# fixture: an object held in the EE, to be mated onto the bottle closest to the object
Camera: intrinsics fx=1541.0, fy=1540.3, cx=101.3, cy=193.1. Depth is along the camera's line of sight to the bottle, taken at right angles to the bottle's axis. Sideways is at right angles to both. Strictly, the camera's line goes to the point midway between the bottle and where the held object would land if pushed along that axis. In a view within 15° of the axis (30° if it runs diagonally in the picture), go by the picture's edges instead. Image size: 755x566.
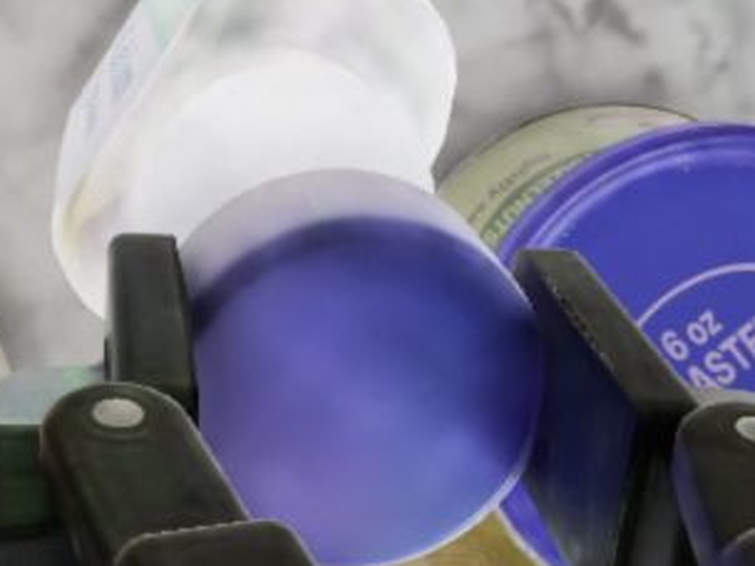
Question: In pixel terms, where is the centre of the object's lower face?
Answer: [325, 335]
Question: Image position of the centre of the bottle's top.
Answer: [284, 212]
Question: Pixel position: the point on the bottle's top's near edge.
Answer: [217, 79]
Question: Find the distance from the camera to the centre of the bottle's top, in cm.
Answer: 18.7 cm
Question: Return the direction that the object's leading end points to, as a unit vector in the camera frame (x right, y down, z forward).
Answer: [-0.05, -0.31, 0.95]
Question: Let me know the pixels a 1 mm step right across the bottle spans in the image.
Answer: 8.3
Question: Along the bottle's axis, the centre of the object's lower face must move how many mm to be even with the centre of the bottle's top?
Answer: Unclear from nearly end-on: probably 3 to 23 mm. A side view would help.
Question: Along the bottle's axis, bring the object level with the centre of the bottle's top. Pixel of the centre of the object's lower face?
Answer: [304, 293]
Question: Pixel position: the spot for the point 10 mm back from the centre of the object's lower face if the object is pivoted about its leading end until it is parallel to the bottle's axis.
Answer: [339, 364]
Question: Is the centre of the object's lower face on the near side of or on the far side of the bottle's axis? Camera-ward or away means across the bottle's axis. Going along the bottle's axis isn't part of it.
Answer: far side
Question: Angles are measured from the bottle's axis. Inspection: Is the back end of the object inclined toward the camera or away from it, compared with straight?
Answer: The back end is inclined 7° away from the camera.
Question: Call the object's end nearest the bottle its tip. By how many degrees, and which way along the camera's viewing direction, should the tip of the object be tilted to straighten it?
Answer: 7° away from the camera
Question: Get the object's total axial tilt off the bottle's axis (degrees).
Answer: 7
